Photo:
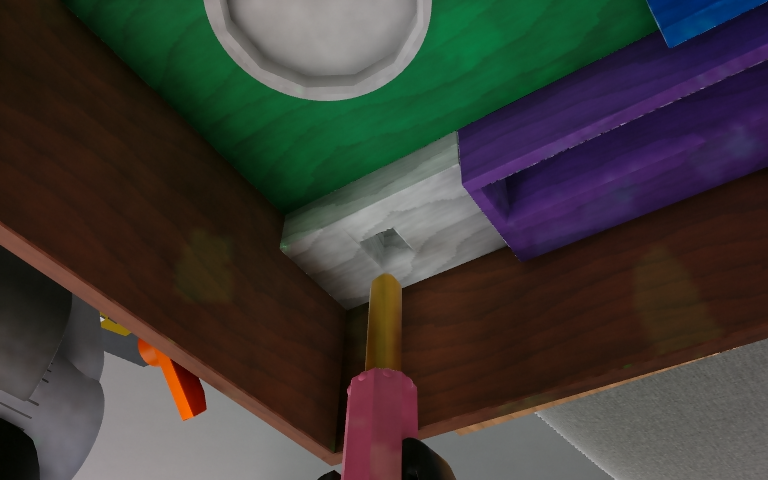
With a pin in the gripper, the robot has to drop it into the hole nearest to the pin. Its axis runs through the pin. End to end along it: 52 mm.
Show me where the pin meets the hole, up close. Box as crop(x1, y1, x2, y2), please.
crop(300, 220, 560, 480)
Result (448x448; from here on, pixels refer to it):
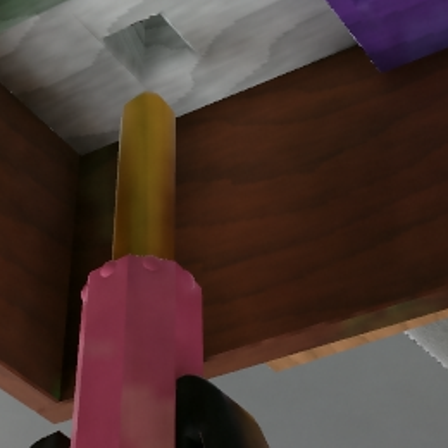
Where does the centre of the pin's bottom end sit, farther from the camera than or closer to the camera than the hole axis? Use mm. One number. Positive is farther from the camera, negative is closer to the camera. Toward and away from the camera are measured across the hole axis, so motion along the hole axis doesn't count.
-0.3
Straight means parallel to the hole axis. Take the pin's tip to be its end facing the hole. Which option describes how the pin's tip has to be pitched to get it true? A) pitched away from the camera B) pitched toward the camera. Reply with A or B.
B
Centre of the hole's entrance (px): (150, 48)
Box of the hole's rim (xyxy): [104, 15, 197, 79]
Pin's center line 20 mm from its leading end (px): (144, 224)
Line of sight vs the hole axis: 46 degrees
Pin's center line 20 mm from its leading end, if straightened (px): (143, 243)
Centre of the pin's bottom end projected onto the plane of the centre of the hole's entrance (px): (150, 46)
